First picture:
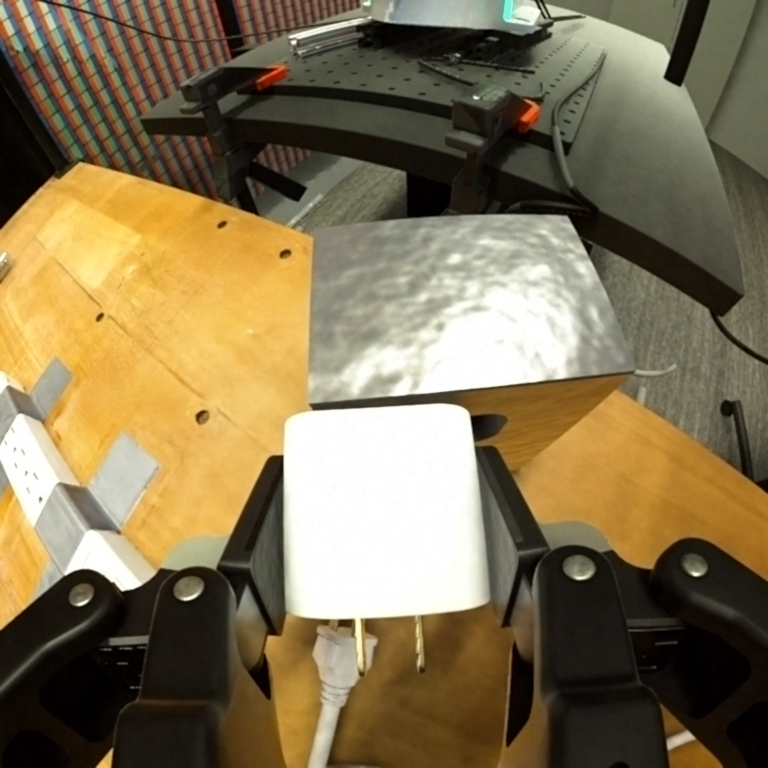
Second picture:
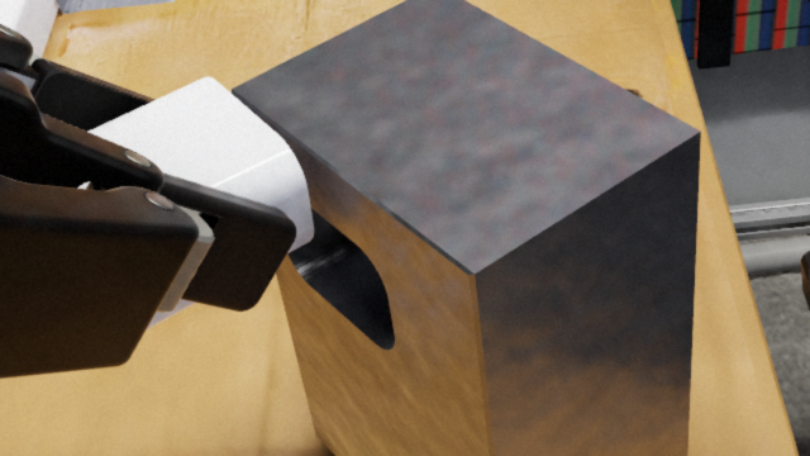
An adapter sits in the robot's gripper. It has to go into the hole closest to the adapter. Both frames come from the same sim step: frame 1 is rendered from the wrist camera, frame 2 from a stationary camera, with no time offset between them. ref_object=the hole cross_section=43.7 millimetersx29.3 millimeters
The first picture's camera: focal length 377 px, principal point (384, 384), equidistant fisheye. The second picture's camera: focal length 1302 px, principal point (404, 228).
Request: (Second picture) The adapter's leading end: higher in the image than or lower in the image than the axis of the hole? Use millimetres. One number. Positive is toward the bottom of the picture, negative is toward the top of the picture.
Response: -28.4
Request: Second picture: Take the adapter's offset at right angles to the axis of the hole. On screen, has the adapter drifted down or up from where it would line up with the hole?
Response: Up
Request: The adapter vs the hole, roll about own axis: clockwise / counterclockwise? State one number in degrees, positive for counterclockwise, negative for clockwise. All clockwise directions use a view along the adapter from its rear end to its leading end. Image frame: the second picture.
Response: -3
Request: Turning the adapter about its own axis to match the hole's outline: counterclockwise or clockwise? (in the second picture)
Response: Counterclockwise
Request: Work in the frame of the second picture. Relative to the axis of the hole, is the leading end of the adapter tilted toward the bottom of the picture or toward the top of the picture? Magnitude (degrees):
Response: Down, 1°
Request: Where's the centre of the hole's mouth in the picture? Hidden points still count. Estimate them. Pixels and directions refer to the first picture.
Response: (434, 435)
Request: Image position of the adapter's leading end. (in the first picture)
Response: (377, 428)
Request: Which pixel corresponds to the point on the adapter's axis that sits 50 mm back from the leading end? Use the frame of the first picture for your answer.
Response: (390, 642)
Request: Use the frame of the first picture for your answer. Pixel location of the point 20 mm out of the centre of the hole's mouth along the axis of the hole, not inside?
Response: (442, 500)
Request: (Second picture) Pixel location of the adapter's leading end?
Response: (257, 157)
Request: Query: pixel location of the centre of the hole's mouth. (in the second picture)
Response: (331, 266)
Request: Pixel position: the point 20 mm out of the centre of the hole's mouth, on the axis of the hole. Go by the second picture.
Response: (255, 311)
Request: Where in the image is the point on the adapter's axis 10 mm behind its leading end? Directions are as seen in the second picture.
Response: (217, 177)
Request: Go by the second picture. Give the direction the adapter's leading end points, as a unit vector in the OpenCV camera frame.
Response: [0.80, -0.45, 0.40]
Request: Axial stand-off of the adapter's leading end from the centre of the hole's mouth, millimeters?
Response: 4.1 mm
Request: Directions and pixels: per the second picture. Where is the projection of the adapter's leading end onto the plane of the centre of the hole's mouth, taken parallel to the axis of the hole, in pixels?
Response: (273, 149)
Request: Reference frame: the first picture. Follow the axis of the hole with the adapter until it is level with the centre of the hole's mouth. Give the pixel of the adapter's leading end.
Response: (376, 412)
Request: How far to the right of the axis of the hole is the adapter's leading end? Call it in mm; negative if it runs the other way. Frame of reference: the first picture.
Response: -14.8
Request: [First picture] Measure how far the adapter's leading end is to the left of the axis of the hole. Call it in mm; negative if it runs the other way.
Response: 14.8
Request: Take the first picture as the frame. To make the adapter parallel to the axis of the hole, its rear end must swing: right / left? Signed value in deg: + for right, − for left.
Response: 1
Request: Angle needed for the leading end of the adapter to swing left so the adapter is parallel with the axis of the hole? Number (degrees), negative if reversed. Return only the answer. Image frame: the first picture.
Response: 1
